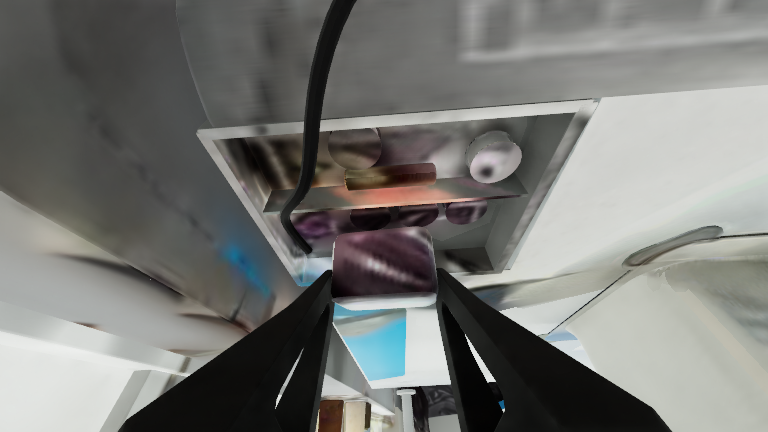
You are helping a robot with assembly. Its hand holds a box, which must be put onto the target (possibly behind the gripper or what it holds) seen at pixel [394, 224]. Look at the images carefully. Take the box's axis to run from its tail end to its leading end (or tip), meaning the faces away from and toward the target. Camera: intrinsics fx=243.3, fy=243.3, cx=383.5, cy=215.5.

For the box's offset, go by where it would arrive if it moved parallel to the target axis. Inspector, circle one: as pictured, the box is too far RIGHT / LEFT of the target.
Left

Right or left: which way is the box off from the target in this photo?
It's off to the left.

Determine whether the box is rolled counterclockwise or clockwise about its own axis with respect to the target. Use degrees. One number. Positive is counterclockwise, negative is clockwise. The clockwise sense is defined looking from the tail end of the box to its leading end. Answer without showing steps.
+7

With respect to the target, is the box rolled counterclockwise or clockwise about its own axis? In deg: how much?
7° counterclockwise

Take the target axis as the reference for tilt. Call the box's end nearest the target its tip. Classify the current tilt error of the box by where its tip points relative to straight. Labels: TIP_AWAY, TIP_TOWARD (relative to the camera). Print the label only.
TIP_TOWARD

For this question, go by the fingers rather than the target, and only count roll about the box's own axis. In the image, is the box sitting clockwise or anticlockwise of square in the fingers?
anticlockwise

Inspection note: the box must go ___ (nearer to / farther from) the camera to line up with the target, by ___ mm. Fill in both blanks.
Farther from, 4.8 mm

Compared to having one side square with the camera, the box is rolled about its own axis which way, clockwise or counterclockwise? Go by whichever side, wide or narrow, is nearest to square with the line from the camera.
counterclockwise
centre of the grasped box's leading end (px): [384, 240]
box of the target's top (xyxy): [272, 176, 514, 258]
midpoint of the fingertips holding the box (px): [384, 278]
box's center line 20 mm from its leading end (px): [385, 278]
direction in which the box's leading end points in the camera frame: [-0.02, -0.86, 0.51]
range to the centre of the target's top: 14.1 cm
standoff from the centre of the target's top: 14.9 mm
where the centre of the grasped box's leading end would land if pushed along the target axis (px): [383, 219]
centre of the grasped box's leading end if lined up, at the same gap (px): [395, 244]
